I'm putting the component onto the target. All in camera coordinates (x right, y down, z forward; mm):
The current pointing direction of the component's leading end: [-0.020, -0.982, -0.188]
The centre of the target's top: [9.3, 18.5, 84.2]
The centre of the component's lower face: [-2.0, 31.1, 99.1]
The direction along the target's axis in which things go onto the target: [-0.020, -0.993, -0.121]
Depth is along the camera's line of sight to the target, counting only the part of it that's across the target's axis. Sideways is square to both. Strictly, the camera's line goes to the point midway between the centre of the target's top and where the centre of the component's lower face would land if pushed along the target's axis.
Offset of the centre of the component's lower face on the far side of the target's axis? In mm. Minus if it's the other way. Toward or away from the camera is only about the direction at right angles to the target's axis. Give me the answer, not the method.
12.9

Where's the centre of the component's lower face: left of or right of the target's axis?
Left

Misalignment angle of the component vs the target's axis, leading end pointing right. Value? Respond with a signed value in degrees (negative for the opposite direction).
0.1

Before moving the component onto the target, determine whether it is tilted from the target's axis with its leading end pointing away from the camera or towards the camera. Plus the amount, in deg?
3.9° towards
